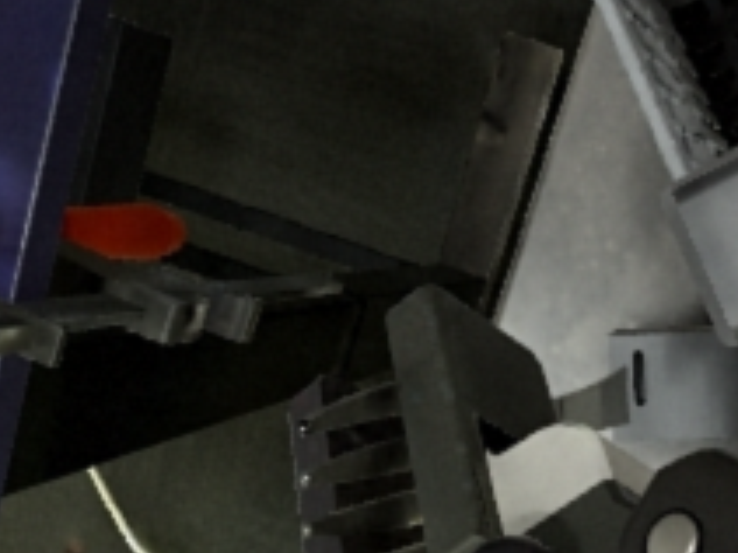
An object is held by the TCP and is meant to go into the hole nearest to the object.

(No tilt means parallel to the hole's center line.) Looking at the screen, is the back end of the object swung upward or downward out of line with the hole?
upward
